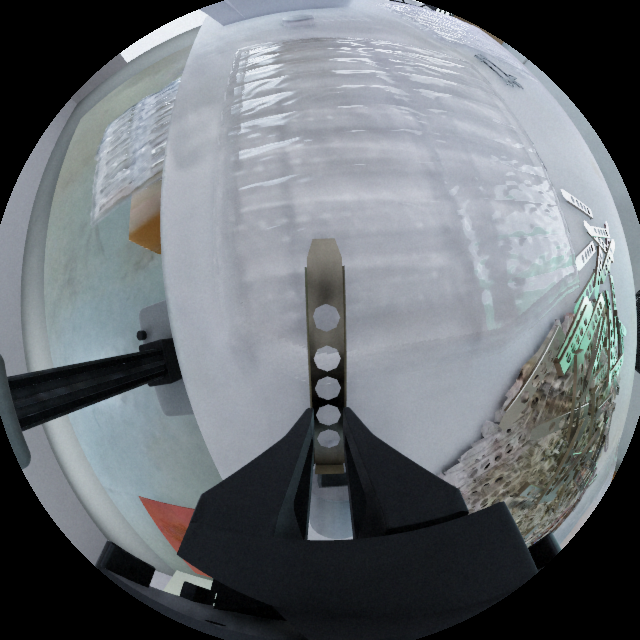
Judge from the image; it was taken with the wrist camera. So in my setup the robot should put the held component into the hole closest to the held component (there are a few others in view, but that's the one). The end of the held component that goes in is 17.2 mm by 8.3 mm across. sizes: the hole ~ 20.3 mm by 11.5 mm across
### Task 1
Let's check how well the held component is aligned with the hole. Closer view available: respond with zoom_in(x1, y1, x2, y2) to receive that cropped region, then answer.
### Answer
zoom_in(270, 360, 420, 510)
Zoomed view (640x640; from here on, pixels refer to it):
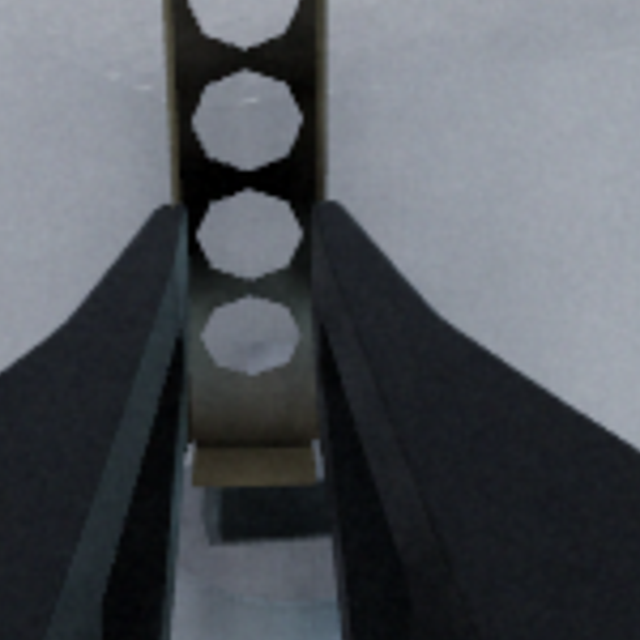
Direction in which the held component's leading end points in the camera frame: [0.03, 0.99, 0.13]
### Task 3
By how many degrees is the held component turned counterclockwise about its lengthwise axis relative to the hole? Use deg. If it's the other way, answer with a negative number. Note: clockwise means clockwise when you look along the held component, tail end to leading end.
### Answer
-2
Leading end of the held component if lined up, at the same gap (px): [293, 477]
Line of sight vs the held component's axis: 45°
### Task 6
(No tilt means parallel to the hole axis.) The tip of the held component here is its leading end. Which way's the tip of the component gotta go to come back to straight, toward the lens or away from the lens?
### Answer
Toward
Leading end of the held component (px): [254, 465]
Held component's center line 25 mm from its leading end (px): [251, 319]
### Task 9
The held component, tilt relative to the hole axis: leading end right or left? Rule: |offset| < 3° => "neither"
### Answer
neither
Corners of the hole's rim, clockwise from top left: [214, 487], [364, 477], [378, 529], [215, 541]
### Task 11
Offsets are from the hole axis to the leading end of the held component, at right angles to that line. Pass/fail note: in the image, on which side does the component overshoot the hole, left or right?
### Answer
Left
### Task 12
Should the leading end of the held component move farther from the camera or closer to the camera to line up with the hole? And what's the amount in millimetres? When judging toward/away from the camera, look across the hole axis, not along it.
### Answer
2.9 mm closer
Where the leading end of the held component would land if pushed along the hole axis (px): [254, 497]
